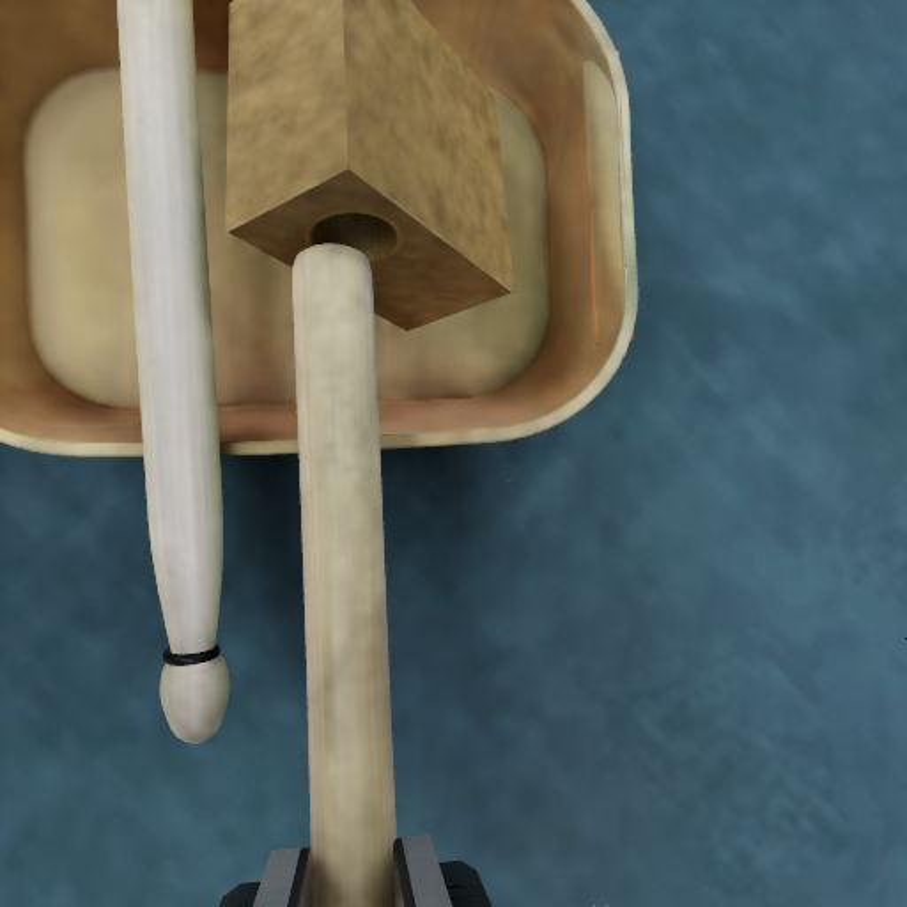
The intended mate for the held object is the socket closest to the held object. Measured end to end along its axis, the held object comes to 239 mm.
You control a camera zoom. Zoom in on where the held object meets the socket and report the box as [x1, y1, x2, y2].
[150, 180, 540, 570]
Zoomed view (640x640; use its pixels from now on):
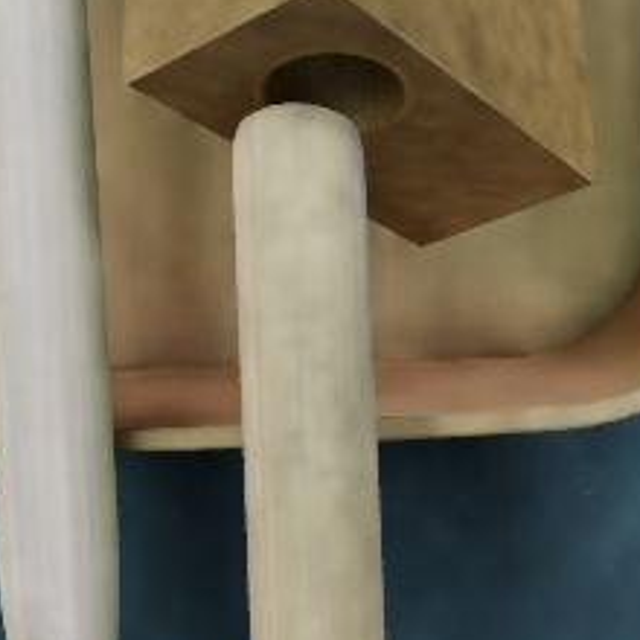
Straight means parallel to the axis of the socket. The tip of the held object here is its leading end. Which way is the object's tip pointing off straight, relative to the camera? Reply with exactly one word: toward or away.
toward
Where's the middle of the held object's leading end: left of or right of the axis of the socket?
Left
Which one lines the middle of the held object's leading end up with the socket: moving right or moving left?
Right
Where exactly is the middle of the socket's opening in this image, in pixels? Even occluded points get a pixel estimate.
(334, 95)
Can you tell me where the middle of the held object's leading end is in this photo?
(297, 118)
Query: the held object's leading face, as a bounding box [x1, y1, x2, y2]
[238, 93, 355, 141]
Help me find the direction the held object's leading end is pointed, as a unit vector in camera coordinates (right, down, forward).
[-0.05, -0.99, 0.16]
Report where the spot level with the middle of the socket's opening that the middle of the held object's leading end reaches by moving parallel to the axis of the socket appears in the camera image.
(296, 93)
